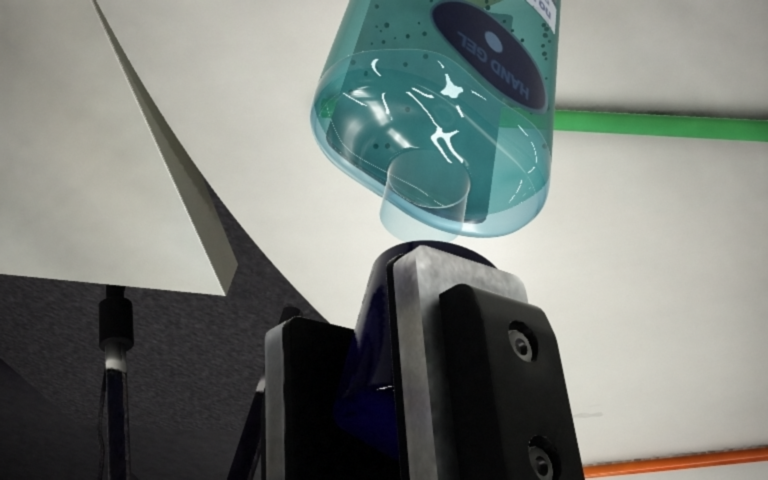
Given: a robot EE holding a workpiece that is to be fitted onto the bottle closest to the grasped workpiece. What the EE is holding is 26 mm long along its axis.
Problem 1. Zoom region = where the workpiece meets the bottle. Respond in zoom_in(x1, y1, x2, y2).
zoom_in(330, 70, 610, 350)
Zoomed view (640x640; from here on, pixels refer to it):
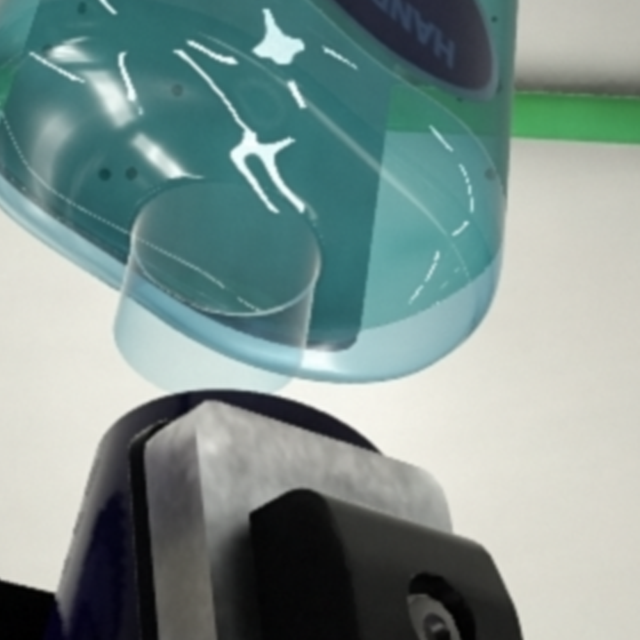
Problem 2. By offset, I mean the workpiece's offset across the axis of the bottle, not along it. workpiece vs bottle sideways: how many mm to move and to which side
4.8 mm, left
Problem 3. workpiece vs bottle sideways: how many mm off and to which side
4.8 mm, right
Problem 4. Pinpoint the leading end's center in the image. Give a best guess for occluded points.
[248, 489]
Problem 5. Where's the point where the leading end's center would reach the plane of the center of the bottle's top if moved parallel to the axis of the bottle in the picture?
[291, 240]
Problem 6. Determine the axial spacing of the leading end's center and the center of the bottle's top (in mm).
24.9 mm
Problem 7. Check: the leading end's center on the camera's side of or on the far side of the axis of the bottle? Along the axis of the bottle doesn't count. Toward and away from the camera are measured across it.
Camera's side
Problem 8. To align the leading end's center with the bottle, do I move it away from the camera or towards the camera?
Away
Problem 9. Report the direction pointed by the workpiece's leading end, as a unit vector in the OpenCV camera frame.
[0.19, -0.75, 0.63]
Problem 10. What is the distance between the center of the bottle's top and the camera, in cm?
14.7 cm
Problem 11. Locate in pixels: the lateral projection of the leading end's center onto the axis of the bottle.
[179, 495]
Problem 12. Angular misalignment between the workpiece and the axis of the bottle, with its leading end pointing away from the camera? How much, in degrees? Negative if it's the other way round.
1
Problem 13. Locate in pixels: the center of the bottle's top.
[229, 248]
